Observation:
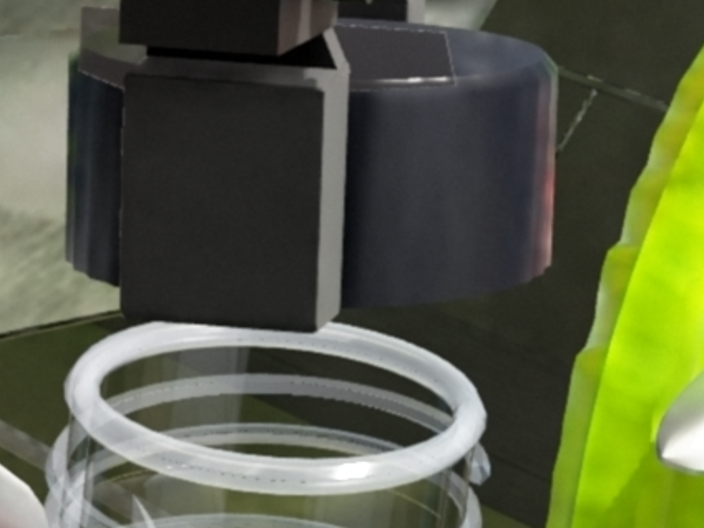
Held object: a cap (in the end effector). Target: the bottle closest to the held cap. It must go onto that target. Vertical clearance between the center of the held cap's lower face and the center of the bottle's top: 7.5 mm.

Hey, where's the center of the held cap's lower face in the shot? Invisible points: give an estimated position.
(311, 253)

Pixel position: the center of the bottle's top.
(280, 383)

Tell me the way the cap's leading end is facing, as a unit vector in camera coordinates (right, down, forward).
[-0.05, 0.99, 0.13]

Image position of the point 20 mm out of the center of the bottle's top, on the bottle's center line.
(308, 148)

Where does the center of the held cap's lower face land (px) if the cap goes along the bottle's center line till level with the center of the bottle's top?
(301, 337)

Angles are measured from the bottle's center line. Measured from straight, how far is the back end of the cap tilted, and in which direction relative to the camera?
6°, away from the camera

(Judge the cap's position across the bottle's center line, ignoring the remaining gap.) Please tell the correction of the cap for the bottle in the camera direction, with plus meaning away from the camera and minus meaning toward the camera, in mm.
-11 mm

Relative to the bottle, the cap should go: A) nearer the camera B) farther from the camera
A

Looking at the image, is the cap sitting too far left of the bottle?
No

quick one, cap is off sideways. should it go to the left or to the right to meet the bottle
to the left

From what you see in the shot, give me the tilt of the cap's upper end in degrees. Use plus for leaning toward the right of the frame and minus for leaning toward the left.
-5°

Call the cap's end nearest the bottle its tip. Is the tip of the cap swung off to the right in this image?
Yes.

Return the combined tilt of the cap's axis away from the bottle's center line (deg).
8°
